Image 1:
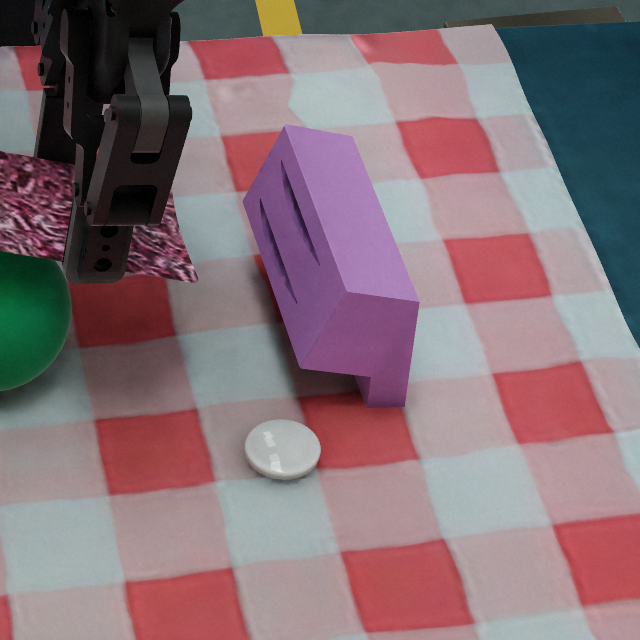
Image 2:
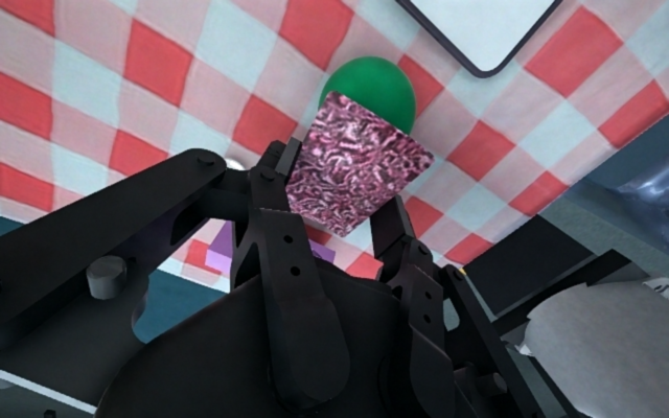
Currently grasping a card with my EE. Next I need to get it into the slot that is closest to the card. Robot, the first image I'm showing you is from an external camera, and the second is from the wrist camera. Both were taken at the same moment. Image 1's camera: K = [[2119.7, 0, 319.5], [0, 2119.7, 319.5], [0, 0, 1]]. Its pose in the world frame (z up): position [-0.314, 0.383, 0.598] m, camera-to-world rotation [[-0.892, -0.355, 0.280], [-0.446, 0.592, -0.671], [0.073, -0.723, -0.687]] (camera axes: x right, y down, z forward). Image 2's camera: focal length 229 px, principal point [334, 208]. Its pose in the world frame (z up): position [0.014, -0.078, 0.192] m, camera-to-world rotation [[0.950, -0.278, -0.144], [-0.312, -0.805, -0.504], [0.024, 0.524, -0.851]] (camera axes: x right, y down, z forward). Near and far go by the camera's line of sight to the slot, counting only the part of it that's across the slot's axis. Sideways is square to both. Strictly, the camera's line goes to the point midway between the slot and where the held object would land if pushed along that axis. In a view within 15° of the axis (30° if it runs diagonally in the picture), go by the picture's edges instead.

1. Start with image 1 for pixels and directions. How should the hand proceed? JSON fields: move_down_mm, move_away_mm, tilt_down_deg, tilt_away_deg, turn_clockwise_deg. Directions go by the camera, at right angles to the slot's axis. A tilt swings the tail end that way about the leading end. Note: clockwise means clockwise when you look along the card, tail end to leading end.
{"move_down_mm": 2.5, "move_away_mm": 2.9, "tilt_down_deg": 1, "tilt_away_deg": -1, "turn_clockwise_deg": 0}
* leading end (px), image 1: [183, 234]
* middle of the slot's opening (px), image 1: [275, 254]
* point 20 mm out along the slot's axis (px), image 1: [230, 248]
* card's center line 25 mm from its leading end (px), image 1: [124, 224]
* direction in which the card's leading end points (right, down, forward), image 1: [0.87, 0.14, 0.47]
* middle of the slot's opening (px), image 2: [291, 241]
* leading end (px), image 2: [308, 219]
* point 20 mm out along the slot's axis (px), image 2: [300, 230]
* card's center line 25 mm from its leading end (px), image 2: [324, 200]
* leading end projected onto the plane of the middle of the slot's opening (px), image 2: [289, 244]
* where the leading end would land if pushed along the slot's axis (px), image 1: [279, 249]
